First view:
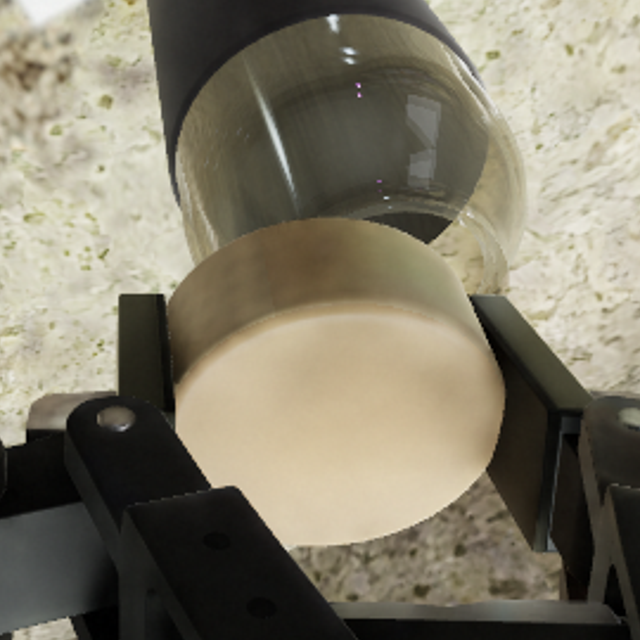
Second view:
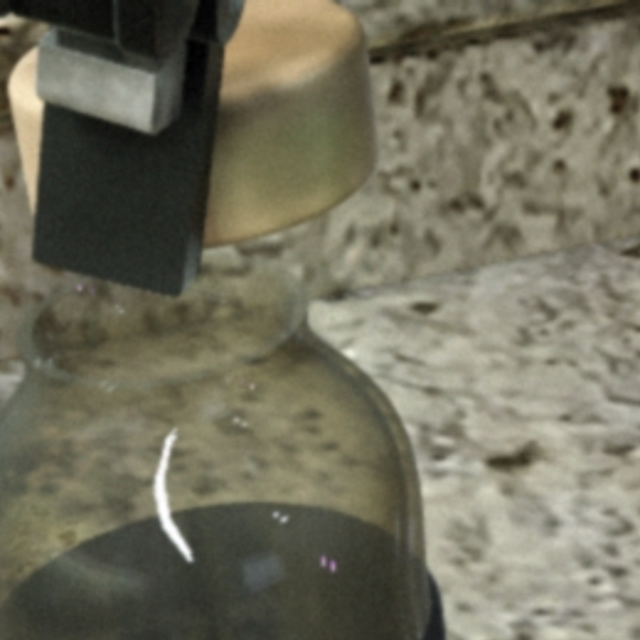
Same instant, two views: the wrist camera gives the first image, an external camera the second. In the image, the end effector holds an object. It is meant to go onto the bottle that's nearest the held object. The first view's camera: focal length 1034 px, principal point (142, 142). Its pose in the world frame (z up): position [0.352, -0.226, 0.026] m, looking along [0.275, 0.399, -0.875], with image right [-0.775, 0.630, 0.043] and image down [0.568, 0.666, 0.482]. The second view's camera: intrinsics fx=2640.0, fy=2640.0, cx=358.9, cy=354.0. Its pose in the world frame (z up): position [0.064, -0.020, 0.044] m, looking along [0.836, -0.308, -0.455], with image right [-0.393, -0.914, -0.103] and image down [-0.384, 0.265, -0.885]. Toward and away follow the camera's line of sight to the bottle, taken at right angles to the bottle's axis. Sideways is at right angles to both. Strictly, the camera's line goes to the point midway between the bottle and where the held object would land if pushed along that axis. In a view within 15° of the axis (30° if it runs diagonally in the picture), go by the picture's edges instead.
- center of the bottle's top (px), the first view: (390, 301)
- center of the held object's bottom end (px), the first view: (310, 338)
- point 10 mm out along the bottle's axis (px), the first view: (406, 339)
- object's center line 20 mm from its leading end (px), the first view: (332, 432)
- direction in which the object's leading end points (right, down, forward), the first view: [-0.02, -0.52, 0.86]
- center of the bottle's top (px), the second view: (162, 316)
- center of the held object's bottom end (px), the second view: (208, 186)
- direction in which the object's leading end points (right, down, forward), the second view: [0.13, 0.90, 0.42]
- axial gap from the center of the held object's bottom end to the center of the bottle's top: 12.4 mm
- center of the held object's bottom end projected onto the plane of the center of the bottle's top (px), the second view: (219, 265)
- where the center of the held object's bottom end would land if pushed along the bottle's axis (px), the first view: (297, 291)

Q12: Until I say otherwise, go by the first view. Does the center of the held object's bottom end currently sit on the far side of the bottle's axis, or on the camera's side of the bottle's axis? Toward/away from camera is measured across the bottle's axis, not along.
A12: camera's side

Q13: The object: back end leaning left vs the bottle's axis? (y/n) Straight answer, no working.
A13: yes

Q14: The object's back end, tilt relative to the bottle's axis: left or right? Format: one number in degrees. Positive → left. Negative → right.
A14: 2

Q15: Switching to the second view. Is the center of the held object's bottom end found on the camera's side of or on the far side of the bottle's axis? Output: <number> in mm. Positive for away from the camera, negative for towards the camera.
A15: 14.1

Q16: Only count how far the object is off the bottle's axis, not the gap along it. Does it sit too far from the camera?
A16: Yes.
